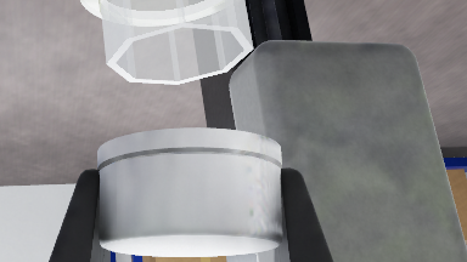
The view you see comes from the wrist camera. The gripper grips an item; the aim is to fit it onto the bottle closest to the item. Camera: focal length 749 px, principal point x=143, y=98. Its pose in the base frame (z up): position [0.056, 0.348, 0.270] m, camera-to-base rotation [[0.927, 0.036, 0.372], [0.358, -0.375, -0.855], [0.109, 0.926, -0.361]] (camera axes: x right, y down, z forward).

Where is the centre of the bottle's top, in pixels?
x=179, y=56
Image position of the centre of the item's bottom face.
x=188, y=152
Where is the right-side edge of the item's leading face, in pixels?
x=280, y=150
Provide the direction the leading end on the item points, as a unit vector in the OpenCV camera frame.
[0.00, -0.95, 0.31]
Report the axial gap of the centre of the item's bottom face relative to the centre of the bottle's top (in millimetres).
14.7
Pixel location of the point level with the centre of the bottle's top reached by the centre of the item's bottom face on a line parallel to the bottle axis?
x=177, y=74
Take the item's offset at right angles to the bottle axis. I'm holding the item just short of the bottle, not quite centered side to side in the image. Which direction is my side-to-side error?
Leftward.
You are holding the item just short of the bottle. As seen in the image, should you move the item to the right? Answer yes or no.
Yes
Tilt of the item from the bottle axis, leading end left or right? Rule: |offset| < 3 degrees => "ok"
right
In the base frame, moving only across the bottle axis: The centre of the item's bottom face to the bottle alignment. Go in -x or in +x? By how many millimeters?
2.8 mm -x
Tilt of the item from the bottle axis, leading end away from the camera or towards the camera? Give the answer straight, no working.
towards
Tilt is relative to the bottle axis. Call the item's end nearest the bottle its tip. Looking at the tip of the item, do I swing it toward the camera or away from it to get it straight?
Away
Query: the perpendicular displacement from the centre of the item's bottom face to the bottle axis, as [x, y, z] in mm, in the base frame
[-2.8, 7.0, 0.0]
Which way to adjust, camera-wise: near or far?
Near.
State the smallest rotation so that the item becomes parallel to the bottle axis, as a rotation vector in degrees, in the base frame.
[-5, 5, 0]
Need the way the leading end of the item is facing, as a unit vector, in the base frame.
[0.08, 0.09, -0.99]
